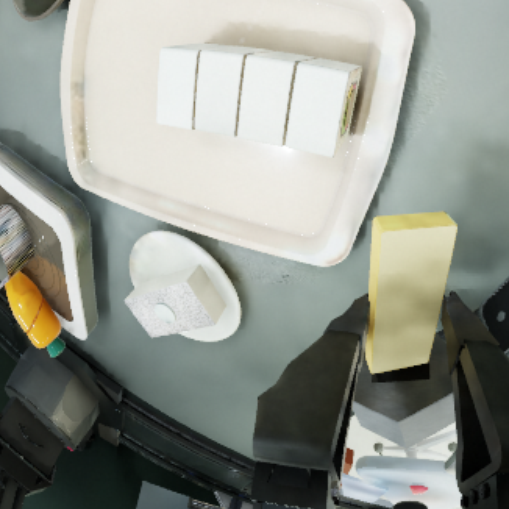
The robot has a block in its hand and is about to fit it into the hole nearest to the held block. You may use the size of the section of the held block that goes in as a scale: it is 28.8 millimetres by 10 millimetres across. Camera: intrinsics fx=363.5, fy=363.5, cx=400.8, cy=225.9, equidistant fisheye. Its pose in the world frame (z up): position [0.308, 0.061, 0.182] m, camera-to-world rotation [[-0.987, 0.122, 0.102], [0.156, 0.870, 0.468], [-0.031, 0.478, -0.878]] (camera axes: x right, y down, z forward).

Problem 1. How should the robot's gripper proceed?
Swing the block's rear end 14° left and 5° to the far side, pivoting on its leading end. Turn it 20° clockwise, as seen from its rear end. Shift the block 2.6 mm to the far side. Then guide it straight in.
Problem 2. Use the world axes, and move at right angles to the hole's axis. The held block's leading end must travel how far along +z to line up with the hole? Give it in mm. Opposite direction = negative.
-2.6
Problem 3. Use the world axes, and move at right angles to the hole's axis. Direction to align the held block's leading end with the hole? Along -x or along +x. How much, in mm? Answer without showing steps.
+x, 0.3 mm
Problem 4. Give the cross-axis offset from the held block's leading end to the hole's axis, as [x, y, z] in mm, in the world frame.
[0.3, 0.0, -2.6]
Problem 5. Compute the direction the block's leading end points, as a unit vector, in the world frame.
[0.25, 0.97, -0.03]
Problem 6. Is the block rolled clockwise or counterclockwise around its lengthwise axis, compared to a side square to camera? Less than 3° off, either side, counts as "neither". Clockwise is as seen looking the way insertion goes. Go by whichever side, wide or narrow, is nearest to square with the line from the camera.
counterclockwise
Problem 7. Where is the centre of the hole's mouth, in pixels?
(400, 373)
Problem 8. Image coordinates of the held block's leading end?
(396, 361)
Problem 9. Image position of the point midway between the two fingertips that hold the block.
(405, 298)
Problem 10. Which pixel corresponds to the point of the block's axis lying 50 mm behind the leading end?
(408, 281)
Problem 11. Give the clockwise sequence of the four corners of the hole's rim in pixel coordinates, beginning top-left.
(373, 366), (429, 362), (430, 379), (371, 382)
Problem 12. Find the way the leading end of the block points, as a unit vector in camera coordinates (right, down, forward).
[-0.09, 0.86, 0.50]
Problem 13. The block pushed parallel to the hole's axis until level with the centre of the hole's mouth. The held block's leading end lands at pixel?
(401, 377)
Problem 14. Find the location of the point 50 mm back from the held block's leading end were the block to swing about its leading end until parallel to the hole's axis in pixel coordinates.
(376, 279)
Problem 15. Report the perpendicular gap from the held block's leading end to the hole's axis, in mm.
2.6 mm
